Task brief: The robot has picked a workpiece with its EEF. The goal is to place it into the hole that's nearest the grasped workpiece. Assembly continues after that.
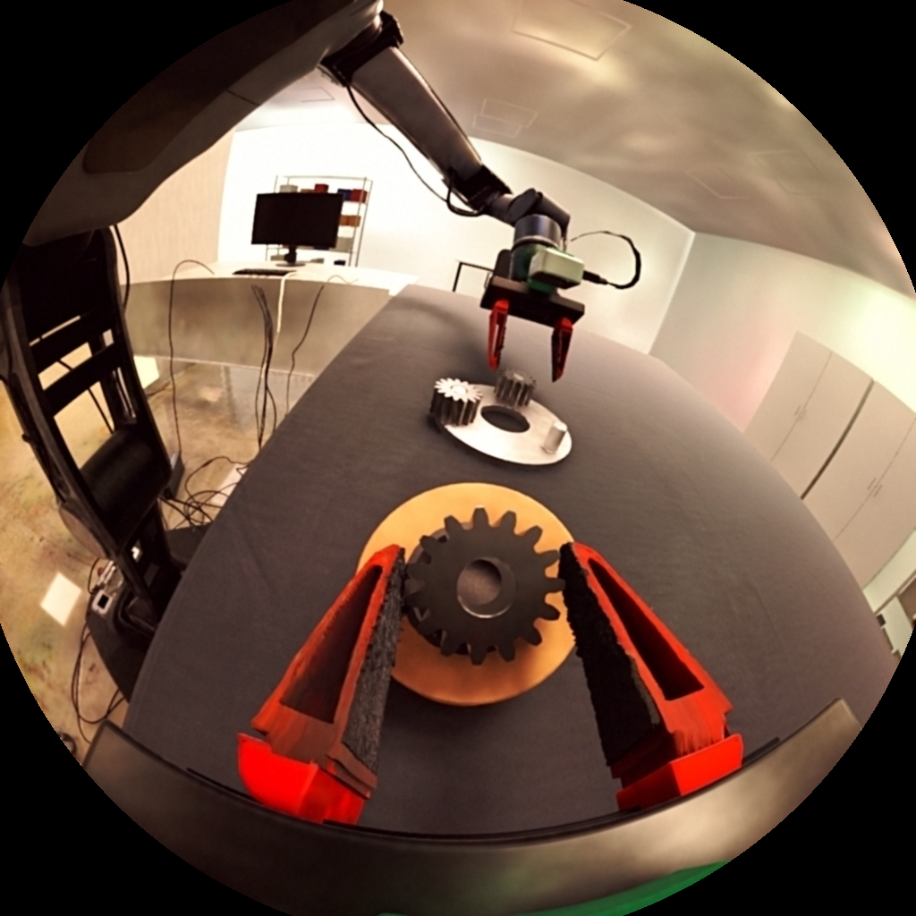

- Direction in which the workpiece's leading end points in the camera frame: [-0.02, 0.31, 0.95]

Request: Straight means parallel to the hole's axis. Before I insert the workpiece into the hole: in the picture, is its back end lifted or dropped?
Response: Dropped

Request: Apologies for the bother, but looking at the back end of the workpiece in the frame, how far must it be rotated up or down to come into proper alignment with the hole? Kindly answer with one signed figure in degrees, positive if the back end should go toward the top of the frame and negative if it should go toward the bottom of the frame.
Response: +18°
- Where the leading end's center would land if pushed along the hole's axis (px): [478, 587]
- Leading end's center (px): [478, 581]

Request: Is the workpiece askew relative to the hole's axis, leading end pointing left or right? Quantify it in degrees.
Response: 4° left

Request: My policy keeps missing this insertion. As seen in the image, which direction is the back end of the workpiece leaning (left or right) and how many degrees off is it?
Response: Right, 4 degrees
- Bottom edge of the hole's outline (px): [470, 645]
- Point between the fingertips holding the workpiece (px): [482, 559]
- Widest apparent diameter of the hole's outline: 122 px
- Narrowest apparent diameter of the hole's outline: 115 px
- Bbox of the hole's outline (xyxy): [409, 529, 531, 644]
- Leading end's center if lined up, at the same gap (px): [469, 579]

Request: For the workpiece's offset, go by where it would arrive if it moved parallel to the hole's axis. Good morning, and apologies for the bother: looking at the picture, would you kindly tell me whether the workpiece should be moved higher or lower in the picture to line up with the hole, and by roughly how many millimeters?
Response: Higher, by 1.0 mm

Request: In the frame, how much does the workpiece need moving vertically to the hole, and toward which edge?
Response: 1.0 mm, toward the top edge
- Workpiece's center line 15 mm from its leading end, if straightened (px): [479, 568]
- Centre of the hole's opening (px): [470, 585]

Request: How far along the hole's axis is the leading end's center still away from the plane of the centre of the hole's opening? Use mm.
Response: Can't tell exactly from nearly end-on: roughly 0 to 11 mm. A look from the side would settle it.
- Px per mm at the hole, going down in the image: 2.7
